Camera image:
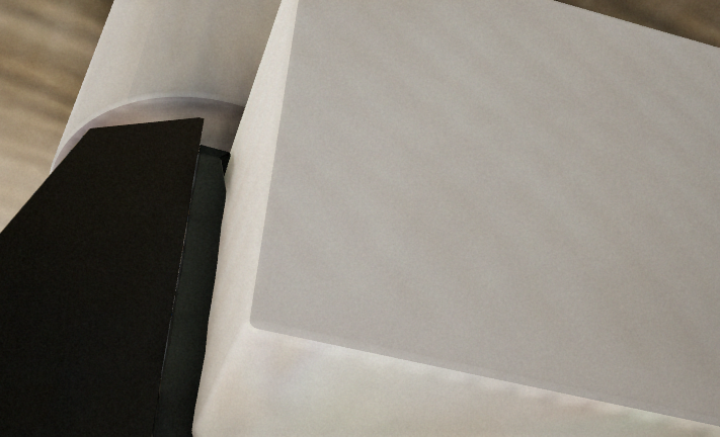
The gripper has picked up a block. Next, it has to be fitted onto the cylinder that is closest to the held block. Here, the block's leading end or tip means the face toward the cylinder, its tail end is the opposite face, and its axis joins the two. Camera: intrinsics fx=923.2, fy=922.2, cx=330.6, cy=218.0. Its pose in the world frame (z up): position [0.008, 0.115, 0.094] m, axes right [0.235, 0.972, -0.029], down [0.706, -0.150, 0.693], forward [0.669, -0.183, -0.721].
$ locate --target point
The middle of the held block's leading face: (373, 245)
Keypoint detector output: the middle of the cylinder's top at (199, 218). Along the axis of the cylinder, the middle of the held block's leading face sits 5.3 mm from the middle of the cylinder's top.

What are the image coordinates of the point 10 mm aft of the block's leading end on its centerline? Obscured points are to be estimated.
(367, 342)
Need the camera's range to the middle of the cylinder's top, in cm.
8.9 cm
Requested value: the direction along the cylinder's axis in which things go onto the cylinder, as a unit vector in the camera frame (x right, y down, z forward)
[0.03, -0.69, 0.72]
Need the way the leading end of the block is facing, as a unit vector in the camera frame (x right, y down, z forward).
[0.08, -0.79, 0.60]
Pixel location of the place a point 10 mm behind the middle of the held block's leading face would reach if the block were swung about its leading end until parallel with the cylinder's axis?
(374, 332)
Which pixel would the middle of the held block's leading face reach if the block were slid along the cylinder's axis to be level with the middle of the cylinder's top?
(373, 204)
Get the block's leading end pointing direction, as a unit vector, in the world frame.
[-0.14, 0.09, -0.99]
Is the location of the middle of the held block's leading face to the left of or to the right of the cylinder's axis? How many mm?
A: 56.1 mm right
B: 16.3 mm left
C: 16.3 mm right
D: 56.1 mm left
C
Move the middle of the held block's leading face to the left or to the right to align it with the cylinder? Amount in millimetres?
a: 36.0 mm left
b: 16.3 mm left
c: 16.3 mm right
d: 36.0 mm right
b
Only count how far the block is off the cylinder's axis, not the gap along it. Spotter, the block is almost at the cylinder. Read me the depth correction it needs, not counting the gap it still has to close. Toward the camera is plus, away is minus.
-4.0 mm
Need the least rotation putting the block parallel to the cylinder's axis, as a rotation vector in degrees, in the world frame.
[-5, -8, 0]
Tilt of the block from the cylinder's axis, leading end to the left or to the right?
right
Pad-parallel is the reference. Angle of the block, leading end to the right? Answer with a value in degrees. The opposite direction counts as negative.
-1
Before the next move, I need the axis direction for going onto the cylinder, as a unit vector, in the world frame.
[0.00, 0.00, -1.00]
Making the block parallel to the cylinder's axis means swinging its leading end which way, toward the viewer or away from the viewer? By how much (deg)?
9° away
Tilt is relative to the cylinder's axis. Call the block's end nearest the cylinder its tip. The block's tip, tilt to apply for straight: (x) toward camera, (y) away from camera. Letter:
y
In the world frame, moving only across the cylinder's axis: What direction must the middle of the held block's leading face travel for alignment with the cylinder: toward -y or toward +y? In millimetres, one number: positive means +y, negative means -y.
-16.7
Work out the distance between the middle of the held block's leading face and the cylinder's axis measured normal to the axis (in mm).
16.8
